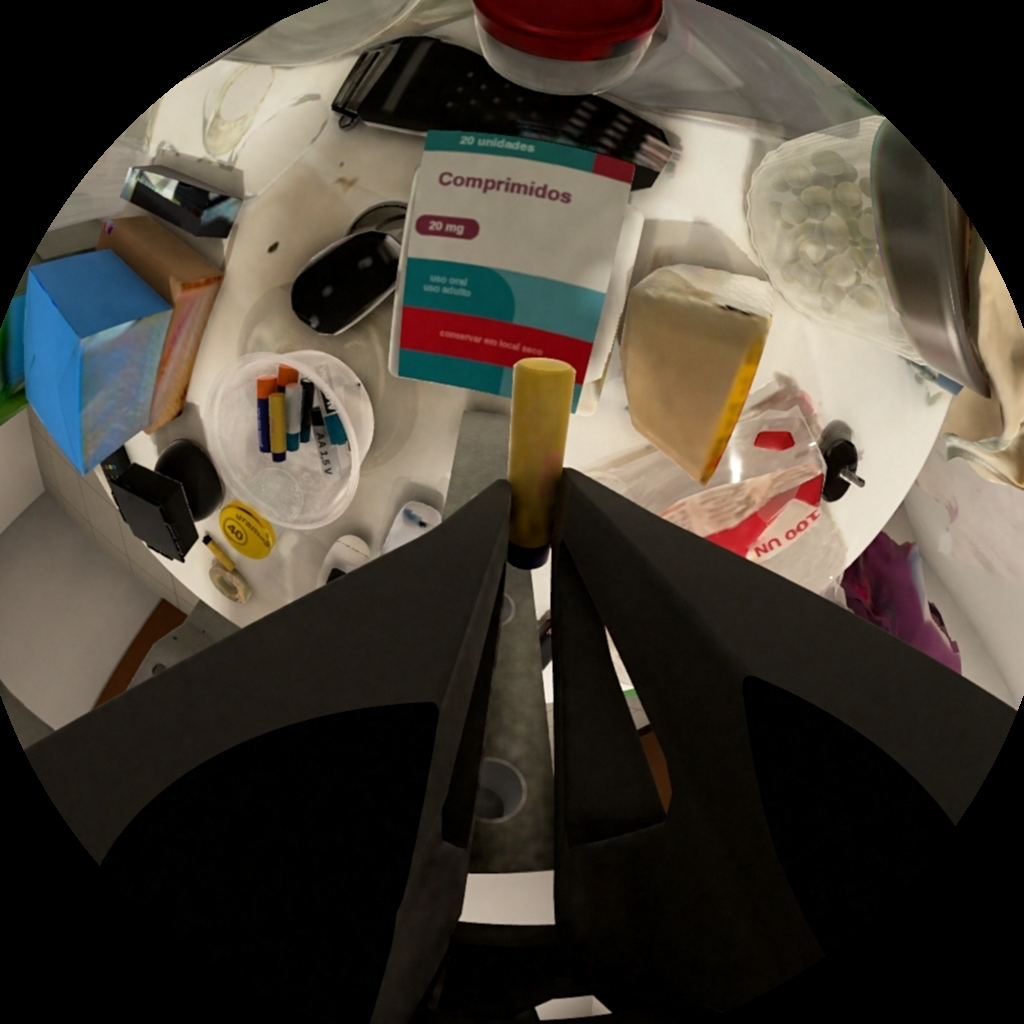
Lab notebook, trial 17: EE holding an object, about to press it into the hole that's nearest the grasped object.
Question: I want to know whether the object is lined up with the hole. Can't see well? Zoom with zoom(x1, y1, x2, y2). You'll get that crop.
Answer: zoom(280, 380, 630, 730)
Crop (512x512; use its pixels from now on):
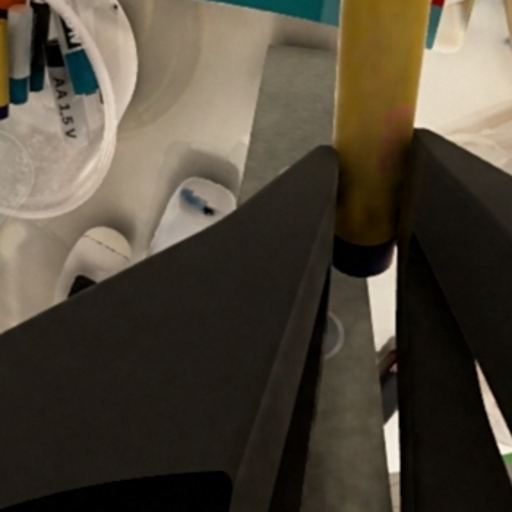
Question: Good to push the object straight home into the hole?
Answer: No. Swing the object's tail end 5° right, pivoting on its leading end. Shift the object 0.6 cm left. Then guide it straight in.
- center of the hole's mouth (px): (305, 331)
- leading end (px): (359, 263)
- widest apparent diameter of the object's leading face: 60 px
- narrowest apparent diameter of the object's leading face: 42 px
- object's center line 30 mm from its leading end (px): (378, 76)
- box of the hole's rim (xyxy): [270, 305, 339, 358]
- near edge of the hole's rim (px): (298, 358)
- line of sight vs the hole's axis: 40°
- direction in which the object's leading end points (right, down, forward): [-0.05, 0.80, 0.60]
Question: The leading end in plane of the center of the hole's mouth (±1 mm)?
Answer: no
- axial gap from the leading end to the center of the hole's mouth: 1.8 cm
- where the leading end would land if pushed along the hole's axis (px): (340, 340)
